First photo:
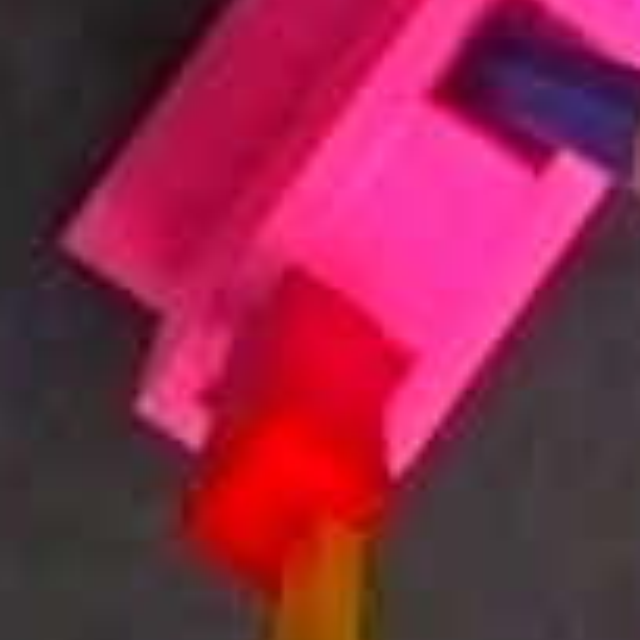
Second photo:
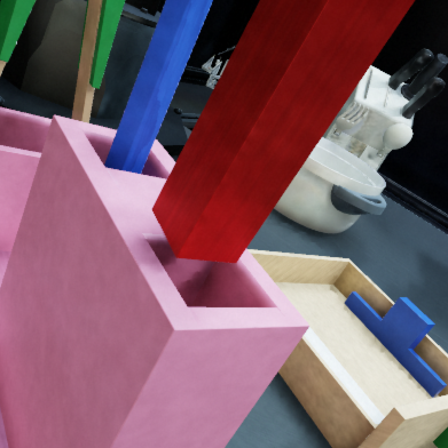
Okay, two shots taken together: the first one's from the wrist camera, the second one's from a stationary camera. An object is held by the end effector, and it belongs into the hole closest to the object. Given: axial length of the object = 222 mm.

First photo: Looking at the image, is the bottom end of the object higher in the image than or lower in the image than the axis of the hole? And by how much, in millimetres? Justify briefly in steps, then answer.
Leading end at (307, 337), hole at (307, 376)
Gap along the axis ≈ 4.5 mm
Pushed straight in, it lands at (307, 330)
Its miss has a component of 45.7 px up in the image
Scale that way ≈ 7.24 px/mm
Offset = 45.7 / 7.24 = 6.3 mm
Answer: 6.3 mm higher
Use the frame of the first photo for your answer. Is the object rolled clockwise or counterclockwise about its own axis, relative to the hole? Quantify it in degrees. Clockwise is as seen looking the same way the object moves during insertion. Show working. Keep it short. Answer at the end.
Across its leading end, its midline runs from (262, 305) to (352, 369)
Matched to the hole, that would run from (261, 305) to (353, 369)
So it's rolled about 1° clockwise
Answer: 1 degree clockwise
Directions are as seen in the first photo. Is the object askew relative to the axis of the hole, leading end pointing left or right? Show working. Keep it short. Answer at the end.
Leading end at (307, 337)
50 mm back along its center line: (287, 477)
If it were straight, that would be at (316, 441)
The difference has a component of 28.3 px left
At about 9.64 px/mm, that's 28.3 / 9.64 = 2.9 mm
Its back end leans asin(2.9 / 50) = 3° that way, so its leading end points right
Answer: Right
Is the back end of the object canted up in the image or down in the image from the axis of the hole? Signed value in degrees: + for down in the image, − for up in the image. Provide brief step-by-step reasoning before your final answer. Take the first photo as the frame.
Leading end at (307, 337)
50 mm back along its center line: (287, 477)
If it were straight, that would be at (316, 441)
The difference has a component of 36.5 px down in the image
At about 9.44 px/mm, that's 36.5 / 9.44 = 3.9 mm
Its back end leans asin(3.9 / 50) = 4° that way, so its leading end points up in the image
Answer: 4
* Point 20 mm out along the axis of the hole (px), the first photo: (310, 414)
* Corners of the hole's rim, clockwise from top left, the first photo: (288, 265), (419, 355), (326, 485), (194, 396)
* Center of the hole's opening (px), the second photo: (209, 269)
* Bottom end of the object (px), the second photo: (193, 236)
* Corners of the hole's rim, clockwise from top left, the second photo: (145, 234), (225, 243), (274, 305), (188, 305)
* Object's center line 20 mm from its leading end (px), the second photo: (240, 157)
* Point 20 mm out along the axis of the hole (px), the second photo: (253, 189)
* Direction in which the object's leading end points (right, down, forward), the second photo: [-0.46, 0.73, 0.50]
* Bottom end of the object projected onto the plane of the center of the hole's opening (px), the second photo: (184, 253)
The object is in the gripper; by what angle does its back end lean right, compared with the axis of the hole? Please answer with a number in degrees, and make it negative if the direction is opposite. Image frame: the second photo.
4
